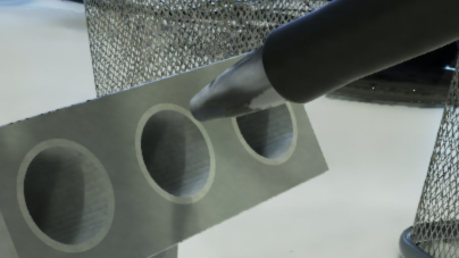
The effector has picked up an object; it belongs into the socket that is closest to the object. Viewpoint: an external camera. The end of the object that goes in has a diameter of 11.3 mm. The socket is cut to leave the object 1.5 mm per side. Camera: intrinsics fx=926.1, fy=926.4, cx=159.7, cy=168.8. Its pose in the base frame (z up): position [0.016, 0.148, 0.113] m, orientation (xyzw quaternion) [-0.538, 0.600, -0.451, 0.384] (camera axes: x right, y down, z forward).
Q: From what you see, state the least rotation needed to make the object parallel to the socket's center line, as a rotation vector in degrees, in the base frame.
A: [0, 0, 0]

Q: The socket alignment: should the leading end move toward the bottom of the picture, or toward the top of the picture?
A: down

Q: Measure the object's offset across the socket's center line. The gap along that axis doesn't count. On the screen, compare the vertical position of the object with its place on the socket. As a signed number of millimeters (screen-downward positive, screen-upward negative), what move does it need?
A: +4.9 mm

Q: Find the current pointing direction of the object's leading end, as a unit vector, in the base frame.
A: [0.69, 0.53, -0.49]

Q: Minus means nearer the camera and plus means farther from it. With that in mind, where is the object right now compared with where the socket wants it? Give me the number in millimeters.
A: +3.3 mm

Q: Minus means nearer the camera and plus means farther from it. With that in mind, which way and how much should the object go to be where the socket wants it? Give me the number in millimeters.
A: -3.3 mm

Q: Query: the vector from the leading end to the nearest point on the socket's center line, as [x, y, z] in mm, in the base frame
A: [-3.6, 0.6, -4.6]

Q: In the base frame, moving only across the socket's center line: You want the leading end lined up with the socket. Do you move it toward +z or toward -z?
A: -z

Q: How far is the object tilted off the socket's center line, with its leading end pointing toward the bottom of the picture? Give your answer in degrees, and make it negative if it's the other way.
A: 1

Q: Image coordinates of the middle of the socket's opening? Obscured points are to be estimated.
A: (176, 153)

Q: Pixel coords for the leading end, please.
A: (199, 109)

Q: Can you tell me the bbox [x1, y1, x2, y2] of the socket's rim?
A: [140, 109, 210, 196]

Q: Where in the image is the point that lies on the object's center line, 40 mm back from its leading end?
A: (410, 10)

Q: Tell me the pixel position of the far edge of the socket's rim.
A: (205, 140)

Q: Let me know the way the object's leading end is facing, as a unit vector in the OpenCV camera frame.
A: [-0.63, 0.26, 0.73]

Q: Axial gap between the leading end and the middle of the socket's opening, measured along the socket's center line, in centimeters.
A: 0.52 cm

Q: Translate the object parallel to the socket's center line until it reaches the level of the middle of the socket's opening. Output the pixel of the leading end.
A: (178, 119)

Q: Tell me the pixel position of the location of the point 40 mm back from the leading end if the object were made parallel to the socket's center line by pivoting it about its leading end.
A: (411, 13)

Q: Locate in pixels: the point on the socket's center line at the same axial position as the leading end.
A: (198, 144)

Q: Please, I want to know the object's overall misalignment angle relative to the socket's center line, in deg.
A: 1 deg
